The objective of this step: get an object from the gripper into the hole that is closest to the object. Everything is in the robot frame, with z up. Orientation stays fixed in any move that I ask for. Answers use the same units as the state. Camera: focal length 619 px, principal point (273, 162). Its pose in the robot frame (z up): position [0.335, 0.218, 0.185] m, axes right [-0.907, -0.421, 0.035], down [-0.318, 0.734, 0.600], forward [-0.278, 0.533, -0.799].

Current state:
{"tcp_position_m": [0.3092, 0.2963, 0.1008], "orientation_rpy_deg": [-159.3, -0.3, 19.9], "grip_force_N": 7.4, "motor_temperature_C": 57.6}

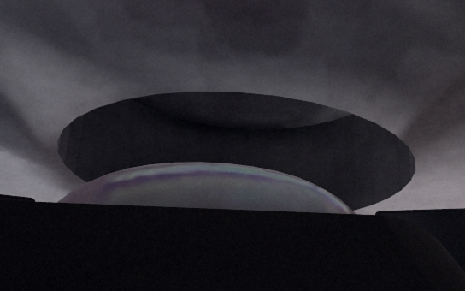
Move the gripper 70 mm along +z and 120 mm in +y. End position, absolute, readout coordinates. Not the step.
[0.3092, 0.4163, 0.1708]
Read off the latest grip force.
7.4 N
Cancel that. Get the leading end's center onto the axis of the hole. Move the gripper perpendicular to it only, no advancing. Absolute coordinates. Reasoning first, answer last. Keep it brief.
Now at [0.3092, 0.2963, 0.1008]
Move by [-0.0036, -0.0056, 0.0027]
x: 0.3092 - 0.0036 = 0.3056
y: 0.2963 - 0.0056 = 0.2907
z: 0.1008 + 0.0027 = 0.1035
=> [0.3056, 0.2907, 0.1035]
